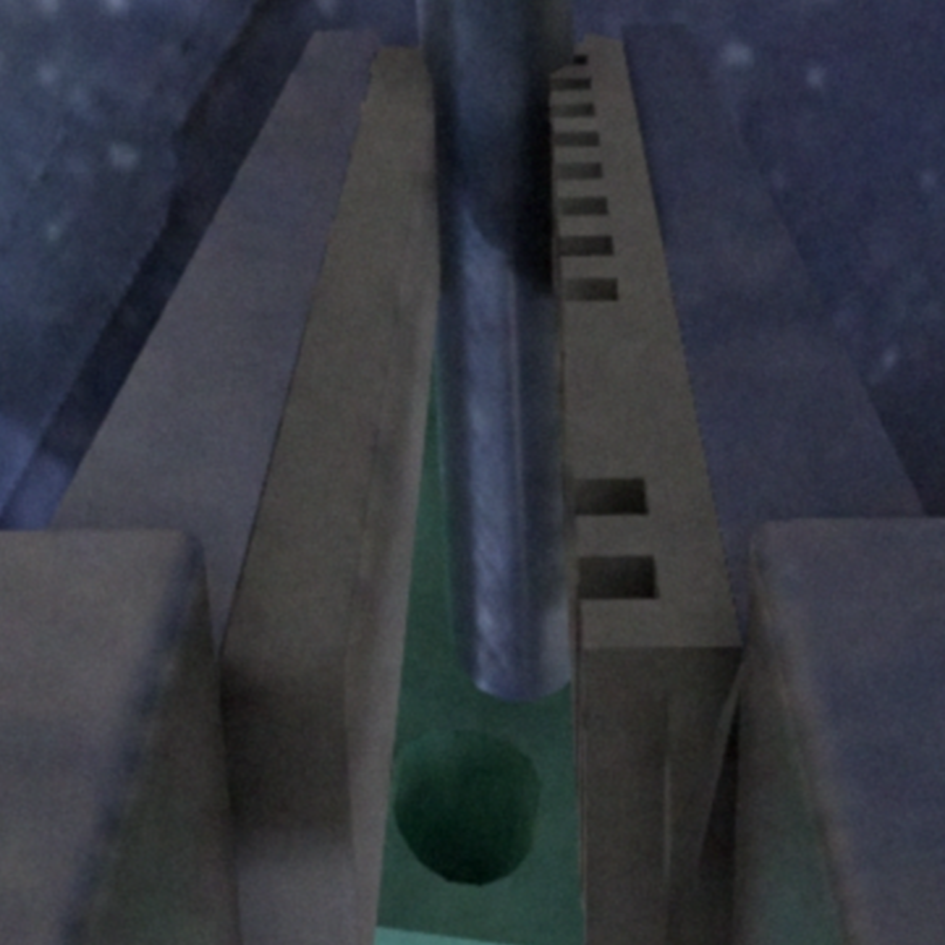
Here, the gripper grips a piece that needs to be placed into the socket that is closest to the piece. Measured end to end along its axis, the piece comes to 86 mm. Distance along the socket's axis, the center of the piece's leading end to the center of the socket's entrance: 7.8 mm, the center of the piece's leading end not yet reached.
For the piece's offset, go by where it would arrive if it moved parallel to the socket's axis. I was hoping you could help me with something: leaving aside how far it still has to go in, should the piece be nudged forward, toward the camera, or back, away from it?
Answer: forward
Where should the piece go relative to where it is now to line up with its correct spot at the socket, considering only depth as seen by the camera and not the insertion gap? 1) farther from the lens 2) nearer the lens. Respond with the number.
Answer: 2
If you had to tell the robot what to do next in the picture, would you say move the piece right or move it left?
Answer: I'd say move it left.
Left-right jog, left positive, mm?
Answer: 1.1 mm
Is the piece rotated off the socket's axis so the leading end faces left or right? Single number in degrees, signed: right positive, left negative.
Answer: 11
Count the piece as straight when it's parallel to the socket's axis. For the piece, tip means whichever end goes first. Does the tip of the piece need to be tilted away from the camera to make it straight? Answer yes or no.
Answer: no
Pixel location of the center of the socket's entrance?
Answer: (466, 803)
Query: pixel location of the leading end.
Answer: (520, 643)
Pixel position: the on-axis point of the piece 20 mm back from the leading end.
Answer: (510, 337)
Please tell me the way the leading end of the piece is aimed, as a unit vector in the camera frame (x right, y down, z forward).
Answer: [0.03, 0.93, 0.37]
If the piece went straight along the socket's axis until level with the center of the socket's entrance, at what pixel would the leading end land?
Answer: (497, 749)
